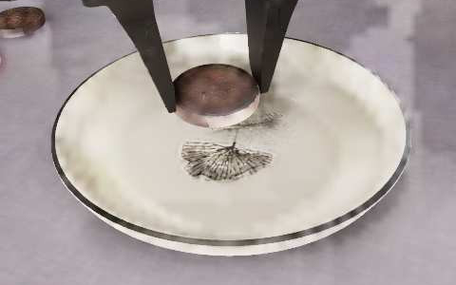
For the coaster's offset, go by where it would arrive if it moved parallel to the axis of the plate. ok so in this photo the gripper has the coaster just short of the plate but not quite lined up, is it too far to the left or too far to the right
too far to the left
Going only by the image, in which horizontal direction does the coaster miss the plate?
Leftward
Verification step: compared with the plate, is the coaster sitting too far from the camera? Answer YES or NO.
YES
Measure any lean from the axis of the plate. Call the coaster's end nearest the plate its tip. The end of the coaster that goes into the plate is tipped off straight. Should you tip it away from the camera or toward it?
toward
